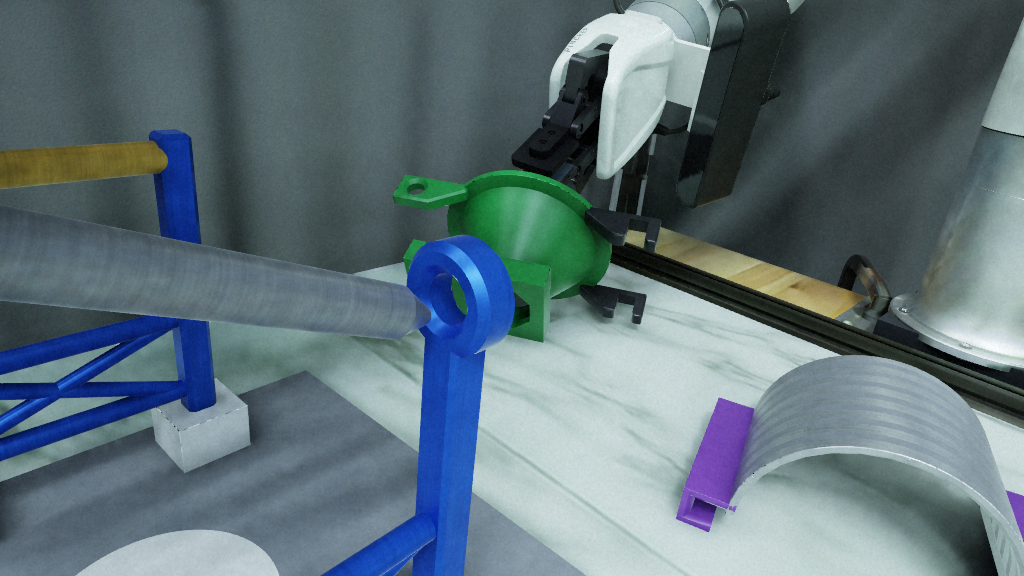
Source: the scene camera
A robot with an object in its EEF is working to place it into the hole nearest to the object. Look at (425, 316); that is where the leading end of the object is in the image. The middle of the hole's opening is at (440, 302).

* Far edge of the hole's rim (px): (419, 309)
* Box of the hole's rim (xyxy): [416, 267, 465, 336]
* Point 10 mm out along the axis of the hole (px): (406, 313)
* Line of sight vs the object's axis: 43°
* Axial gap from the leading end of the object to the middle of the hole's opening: 4 mm
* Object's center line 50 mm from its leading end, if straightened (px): (203, 394)
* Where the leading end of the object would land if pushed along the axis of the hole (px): (438, 311)

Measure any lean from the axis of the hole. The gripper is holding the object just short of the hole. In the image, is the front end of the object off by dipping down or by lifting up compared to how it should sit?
down

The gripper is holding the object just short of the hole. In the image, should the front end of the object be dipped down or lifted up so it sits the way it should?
up

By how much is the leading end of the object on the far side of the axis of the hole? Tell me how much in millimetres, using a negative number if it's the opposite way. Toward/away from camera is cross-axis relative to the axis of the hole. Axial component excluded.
2

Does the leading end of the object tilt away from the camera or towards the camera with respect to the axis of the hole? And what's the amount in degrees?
Away, 13°
